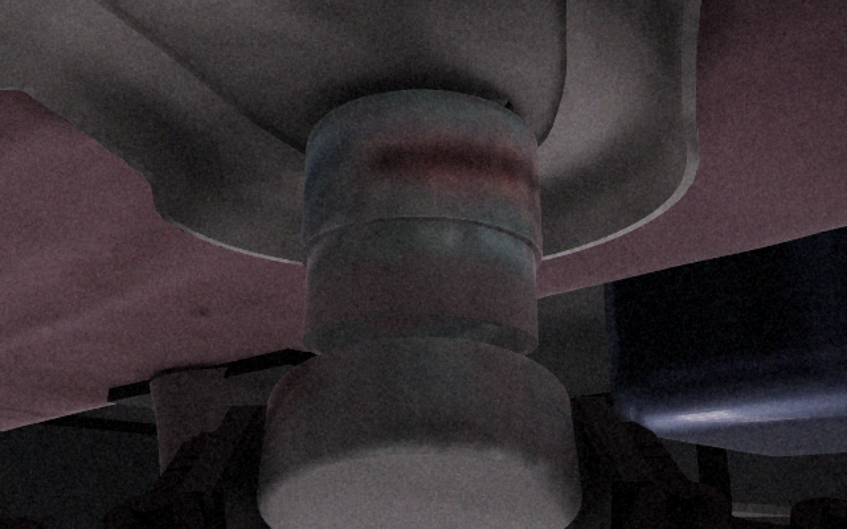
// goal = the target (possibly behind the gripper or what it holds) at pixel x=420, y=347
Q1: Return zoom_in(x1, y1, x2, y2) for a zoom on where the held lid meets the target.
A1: zoom_in(190, 9, 710, 529)
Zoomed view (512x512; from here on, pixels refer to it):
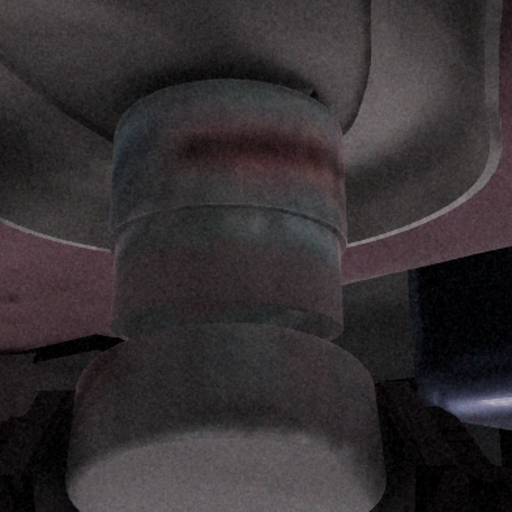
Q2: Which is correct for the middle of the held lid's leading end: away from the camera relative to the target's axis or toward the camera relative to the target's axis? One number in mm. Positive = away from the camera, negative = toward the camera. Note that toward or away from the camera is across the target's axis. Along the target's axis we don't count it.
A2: -2.5
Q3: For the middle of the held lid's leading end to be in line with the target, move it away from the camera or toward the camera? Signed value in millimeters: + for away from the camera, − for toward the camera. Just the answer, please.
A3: 2.5
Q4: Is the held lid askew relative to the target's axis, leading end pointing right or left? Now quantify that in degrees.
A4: Left, 1°
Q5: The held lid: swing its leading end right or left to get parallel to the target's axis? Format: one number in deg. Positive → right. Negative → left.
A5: 1
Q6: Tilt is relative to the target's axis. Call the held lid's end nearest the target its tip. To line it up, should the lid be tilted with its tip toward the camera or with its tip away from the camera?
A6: Tilt it 18° with its tip toward the camera.
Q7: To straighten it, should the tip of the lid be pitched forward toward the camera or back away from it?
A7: The tip should be pitched forward toward the camera.
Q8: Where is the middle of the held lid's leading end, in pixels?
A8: (225, 399)
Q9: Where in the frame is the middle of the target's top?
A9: (226, 332)
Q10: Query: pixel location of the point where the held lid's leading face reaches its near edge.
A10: (225, 321)
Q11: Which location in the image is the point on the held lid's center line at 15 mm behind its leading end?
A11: (225, 476)
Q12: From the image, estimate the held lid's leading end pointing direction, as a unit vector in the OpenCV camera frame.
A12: [-0.01, -0.80, 0.60]
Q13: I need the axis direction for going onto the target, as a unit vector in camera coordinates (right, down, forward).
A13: [0.01, -0.95, 0.32]
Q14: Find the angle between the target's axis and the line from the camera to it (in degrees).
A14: 77°
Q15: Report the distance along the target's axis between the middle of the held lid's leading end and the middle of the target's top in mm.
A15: 13.5 mm
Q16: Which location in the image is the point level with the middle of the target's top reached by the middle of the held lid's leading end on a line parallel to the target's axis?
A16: (226, 329)
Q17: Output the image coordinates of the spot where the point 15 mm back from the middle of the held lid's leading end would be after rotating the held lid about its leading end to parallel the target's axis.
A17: (224, 482)
